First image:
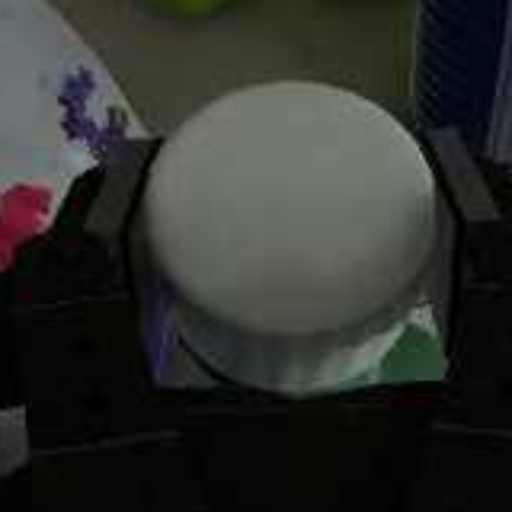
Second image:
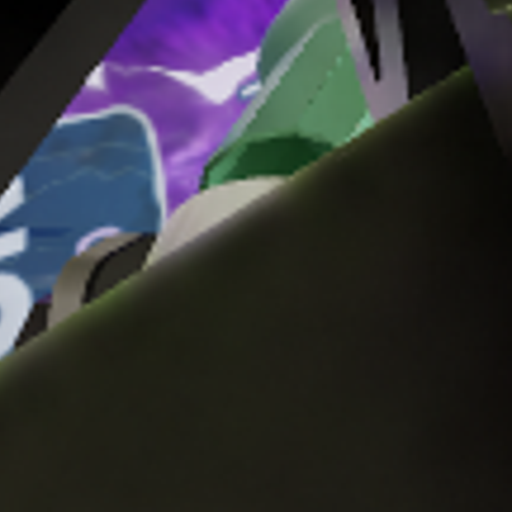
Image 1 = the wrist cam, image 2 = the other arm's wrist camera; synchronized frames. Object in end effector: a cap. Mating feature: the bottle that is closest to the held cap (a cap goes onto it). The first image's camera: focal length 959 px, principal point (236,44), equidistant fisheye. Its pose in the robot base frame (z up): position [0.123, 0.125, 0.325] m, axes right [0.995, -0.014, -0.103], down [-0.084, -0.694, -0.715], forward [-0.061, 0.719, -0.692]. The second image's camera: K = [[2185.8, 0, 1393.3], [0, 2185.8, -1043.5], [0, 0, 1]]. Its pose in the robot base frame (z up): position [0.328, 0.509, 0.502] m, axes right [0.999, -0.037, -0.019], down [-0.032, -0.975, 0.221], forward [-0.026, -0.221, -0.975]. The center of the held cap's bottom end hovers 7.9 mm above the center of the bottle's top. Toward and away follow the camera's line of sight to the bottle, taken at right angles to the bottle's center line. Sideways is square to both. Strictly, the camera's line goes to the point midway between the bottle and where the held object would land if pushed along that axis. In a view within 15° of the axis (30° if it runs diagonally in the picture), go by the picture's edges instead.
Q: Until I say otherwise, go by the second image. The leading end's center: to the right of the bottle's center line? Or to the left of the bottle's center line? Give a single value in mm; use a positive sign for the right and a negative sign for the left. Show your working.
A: Leading end at (292,253), bottle at (297,217)
Gap along the axis ≈ 7.9 mm
Pushed straight on, it lands at (314,217)
Its miss has a component of 14.2 px to the right
Scale that way ≈ 5.69 px/mm
Offset = 14.2 / 5.69 = 2.5 mm
=> 2.5
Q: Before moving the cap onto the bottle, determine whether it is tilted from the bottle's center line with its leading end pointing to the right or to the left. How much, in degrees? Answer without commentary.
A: left, 10°
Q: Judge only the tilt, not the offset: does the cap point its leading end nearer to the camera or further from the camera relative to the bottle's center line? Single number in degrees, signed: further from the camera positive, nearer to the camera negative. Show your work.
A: If it were straight, the cap would be seen about 49° from end-on
It's seen about 58° from end-on
Its back end leans 58 - 49 = 9° further from the camera, so its leading end points nearer to the camera
=> -9
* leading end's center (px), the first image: (291,276)
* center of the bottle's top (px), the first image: (276,300)
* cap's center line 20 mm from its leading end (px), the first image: (291,233)
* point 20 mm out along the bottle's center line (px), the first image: (267,237)
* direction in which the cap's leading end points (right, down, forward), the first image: [0.04, 0.54, 0.84]
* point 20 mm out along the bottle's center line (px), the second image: (237,310)
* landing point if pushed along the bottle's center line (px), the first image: (293,299)
